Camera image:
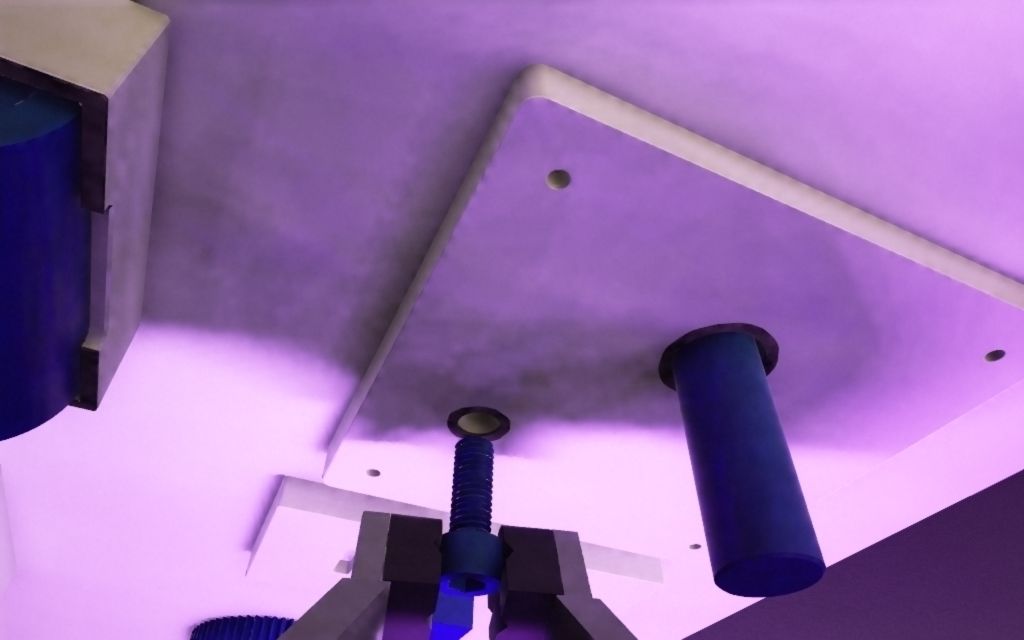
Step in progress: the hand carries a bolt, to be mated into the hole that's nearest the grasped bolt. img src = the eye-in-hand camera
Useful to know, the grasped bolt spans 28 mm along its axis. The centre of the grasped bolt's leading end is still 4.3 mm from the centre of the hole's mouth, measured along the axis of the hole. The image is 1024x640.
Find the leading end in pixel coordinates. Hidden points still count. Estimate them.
(474, 446)
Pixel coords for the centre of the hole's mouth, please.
(478, 424)
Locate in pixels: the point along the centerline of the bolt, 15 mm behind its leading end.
(470, 516)
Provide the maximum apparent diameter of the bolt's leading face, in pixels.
39
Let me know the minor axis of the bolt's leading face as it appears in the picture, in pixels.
20
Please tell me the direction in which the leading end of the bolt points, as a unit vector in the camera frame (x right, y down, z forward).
[0.01, -0.76, 0.65]
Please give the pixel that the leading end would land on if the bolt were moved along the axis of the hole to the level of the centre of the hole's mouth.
(475, 428)
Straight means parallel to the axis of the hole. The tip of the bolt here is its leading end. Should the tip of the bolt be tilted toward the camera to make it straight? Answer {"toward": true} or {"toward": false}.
{"toward": false}
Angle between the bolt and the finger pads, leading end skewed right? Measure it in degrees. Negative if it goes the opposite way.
0.0
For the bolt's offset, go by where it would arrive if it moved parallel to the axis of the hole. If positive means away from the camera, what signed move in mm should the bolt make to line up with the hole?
-1.5 mm
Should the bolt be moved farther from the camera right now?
No
